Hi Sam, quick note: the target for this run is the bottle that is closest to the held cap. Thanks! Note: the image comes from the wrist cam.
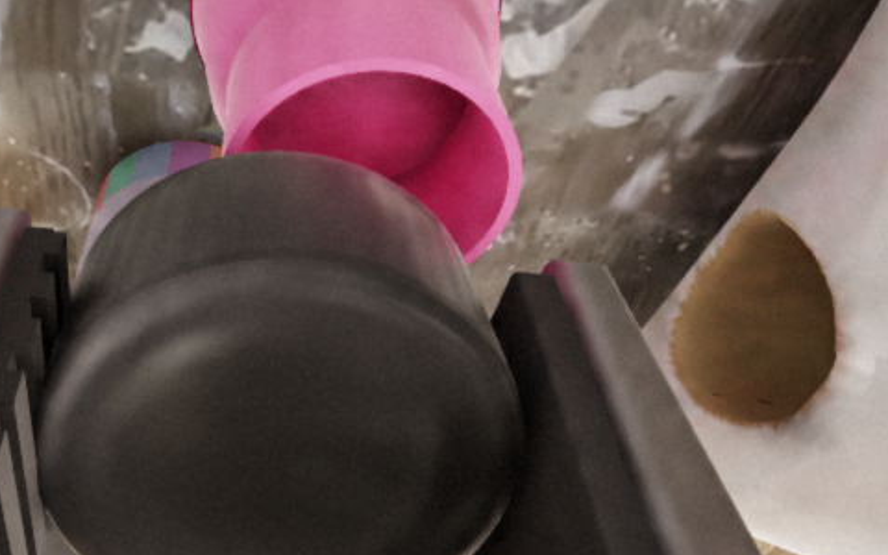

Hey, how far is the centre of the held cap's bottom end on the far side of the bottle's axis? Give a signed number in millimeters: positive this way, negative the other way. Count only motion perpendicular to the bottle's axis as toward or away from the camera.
6.9
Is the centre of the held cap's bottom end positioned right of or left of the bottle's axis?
left
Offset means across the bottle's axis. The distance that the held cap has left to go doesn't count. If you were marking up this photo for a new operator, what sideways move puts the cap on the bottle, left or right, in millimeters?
Right, 9.4 mm
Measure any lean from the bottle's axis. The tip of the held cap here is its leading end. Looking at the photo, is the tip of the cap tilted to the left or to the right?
To the left.
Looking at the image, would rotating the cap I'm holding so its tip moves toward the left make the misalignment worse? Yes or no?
Yes
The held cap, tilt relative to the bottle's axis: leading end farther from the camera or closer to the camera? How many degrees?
farther, 12 degrees
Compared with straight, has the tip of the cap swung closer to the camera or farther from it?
farther
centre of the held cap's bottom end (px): [273, 332]
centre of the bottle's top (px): [368, 192]
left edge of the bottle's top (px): [218, 201]
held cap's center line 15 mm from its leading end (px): [277, 455]
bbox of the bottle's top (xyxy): [217, 55, 522, 300]
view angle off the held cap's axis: 36 degrees
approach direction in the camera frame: [0.01, -0.64, 0.77]
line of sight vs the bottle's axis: 38 degrees
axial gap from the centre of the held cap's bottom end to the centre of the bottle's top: 10.6 mm
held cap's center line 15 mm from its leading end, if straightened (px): [272, 482]
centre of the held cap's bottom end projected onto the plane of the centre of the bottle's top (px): [274, 253]
